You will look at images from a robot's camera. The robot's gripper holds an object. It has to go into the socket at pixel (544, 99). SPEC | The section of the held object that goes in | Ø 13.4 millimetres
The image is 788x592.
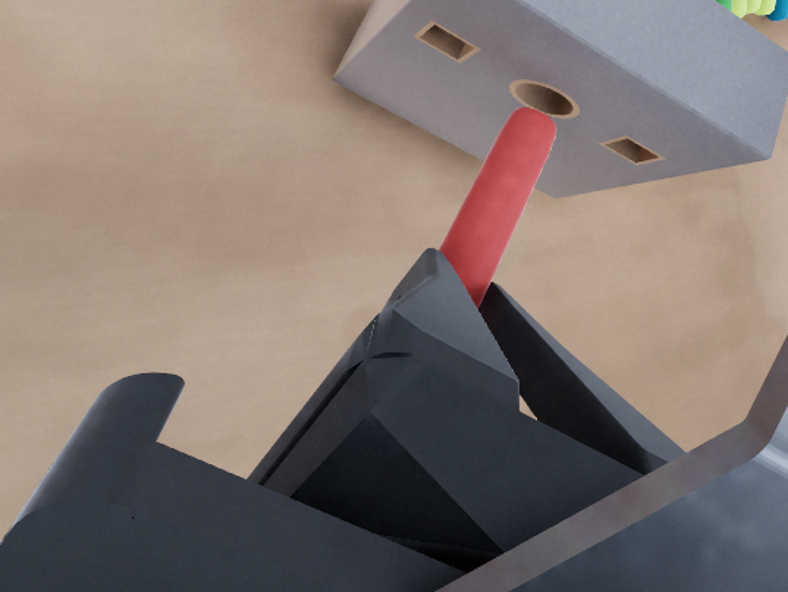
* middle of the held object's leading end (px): [536, 119]
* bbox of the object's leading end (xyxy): [514, 104, 558, 132]
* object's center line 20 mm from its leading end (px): [502, 188]
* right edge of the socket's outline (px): [572, 111]
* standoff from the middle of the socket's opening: 10.4 mm
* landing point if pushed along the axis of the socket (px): [550, 83]
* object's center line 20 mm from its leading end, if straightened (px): [506, 192]
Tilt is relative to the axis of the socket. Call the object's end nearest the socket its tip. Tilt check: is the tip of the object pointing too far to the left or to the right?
right
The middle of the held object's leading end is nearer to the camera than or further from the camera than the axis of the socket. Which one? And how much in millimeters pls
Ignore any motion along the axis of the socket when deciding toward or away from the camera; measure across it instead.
11.3 mm nearer
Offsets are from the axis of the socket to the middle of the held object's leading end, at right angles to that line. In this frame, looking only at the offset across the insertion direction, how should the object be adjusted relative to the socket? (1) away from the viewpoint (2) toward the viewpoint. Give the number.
1
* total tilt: 5°
